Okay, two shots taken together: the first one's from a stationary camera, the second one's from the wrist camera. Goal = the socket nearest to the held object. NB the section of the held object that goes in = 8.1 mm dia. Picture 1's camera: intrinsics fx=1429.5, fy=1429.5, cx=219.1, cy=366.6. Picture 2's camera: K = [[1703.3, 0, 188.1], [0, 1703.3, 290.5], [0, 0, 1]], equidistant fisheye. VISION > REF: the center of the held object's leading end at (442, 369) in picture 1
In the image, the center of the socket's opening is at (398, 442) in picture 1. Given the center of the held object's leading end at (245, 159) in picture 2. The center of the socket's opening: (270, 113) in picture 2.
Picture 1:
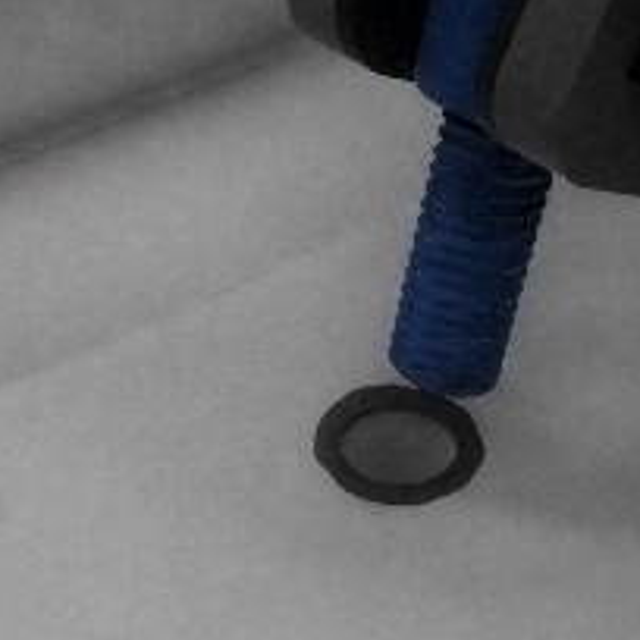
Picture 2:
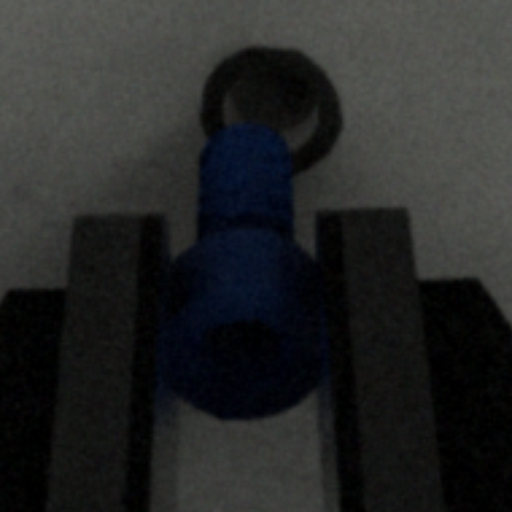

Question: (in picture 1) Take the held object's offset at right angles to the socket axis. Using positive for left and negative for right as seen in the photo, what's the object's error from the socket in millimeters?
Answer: -2.8 mm

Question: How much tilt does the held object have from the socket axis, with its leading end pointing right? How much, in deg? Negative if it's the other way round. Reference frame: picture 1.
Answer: -8

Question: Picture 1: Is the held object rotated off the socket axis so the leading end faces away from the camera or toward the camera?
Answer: Toward

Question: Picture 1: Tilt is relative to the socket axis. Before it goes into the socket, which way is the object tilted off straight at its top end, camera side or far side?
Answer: Far side
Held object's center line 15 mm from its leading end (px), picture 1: (488, 175)
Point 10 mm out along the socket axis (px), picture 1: (403, 340)
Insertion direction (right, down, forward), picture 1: [0.05, 0.75, 0.66]
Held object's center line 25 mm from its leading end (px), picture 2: (247, 328)
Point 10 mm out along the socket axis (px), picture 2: (265, 143)
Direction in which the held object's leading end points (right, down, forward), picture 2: [0.02, -0.58, 0.82]
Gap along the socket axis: 0.75 cm
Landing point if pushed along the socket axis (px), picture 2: (249, 135)
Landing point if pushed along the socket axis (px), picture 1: (436, 444)

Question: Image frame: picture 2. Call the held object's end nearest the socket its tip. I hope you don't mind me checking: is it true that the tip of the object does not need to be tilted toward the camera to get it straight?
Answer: Yes

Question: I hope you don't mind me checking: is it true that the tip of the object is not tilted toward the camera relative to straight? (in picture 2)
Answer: No
